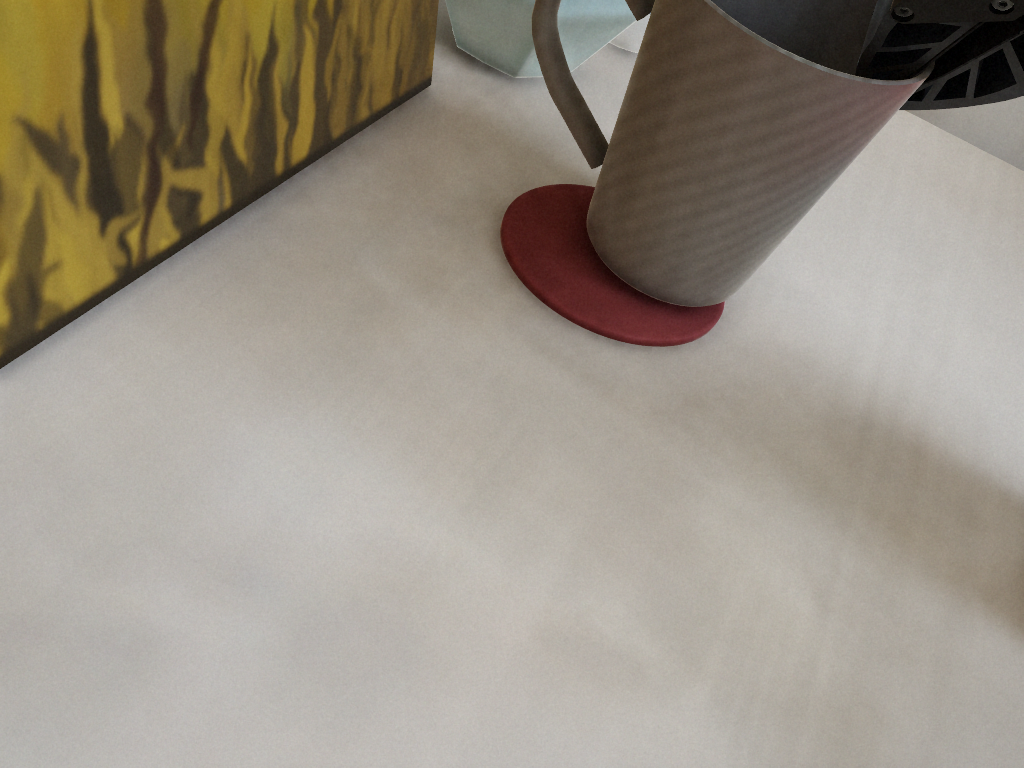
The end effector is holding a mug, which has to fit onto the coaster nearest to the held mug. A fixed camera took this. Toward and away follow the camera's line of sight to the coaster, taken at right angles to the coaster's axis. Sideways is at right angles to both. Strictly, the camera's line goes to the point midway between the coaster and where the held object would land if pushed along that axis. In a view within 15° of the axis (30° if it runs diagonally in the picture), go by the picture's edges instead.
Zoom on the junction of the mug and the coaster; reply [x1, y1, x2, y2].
[400, 0, 980, 580]
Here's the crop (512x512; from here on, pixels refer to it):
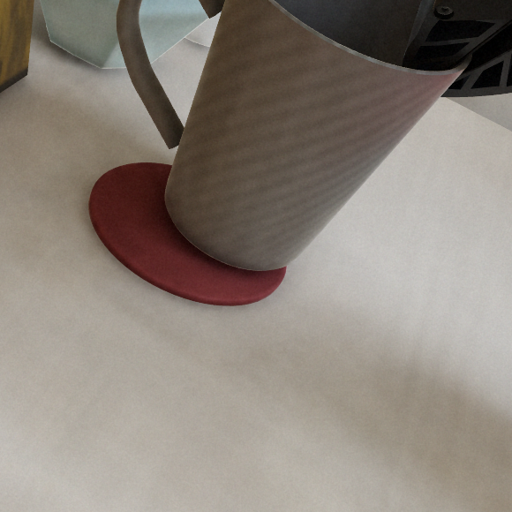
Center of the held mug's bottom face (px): (232, 220)
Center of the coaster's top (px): (190, 226)
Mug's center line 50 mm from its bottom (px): (284, 125)
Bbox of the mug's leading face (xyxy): [163, 172, 299, 272]
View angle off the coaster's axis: 57 degrees
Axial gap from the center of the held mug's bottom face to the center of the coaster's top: 3.9 mm
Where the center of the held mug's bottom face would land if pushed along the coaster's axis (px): (228, 227)

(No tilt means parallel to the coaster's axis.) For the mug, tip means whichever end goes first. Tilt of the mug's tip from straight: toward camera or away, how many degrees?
Away, 3°

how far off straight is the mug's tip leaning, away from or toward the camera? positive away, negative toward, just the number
+3°

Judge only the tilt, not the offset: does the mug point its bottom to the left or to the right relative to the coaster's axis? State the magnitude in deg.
Left, 1 degree

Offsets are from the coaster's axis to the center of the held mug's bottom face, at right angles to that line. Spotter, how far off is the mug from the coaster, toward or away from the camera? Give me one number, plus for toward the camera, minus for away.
-12.7 mm

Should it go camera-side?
Yes.
